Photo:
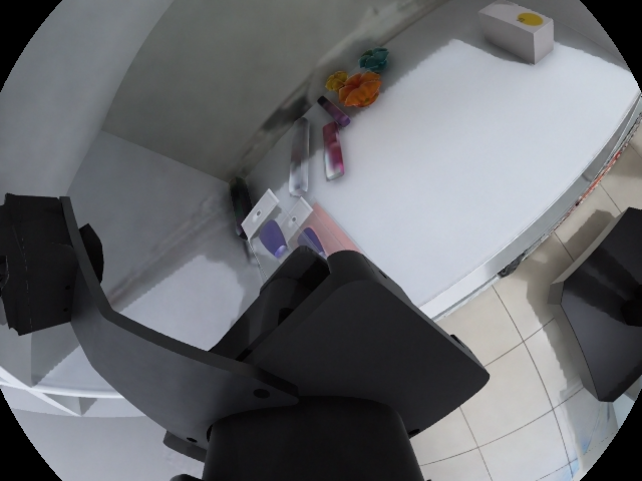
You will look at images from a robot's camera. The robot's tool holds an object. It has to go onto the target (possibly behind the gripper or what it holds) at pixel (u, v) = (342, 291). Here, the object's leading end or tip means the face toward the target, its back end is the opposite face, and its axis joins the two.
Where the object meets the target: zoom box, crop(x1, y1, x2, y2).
crop(200, 110, 530, 440)
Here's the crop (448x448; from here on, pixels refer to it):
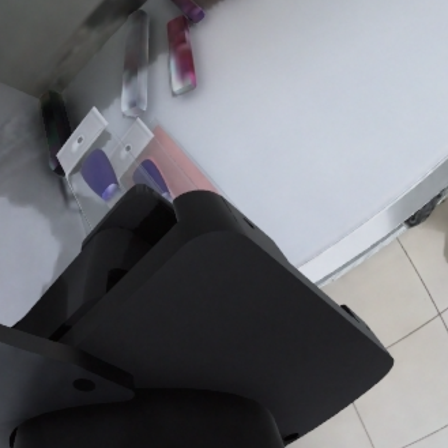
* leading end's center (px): x=140, y=229
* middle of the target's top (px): x=194, y=246
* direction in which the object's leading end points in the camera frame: [0.56, 0.31, 0.77]
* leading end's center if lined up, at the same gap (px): x=153, y=242
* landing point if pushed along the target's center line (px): x=182, y=235
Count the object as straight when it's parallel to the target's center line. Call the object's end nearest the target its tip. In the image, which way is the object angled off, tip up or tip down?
Tip down
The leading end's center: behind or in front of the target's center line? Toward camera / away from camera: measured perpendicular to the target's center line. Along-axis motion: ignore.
behind
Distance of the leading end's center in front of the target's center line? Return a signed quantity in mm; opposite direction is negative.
-9.0
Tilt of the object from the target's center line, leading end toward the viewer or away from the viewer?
away
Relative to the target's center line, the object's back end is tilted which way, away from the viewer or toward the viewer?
toward
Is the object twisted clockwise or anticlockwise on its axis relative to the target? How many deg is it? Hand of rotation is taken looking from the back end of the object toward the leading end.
3° anticlockwise
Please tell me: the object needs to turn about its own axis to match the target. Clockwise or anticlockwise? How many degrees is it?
3° clockwise
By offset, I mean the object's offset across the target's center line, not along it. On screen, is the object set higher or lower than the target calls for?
higher
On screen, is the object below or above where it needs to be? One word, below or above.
above
